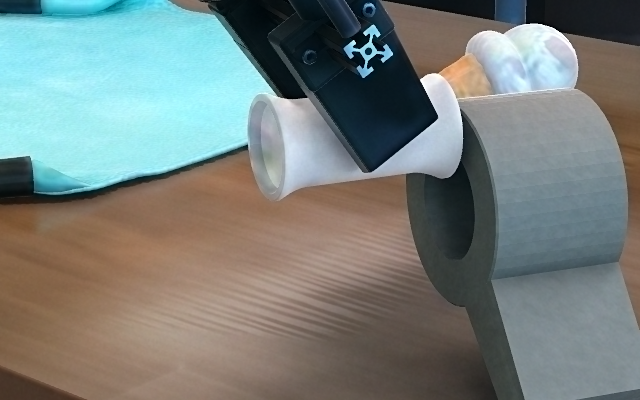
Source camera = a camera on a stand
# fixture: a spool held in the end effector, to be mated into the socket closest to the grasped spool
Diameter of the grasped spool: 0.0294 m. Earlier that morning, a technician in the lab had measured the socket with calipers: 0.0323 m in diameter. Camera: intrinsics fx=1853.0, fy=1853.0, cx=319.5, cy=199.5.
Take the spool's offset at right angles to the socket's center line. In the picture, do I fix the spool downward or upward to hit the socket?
Fix it downward in the picture.
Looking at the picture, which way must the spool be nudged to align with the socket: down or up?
Down
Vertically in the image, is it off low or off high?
High
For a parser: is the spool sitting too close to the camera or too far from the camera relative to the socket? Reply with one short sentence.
It is too close to the camera.
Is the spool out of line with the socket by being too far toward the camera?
Yes
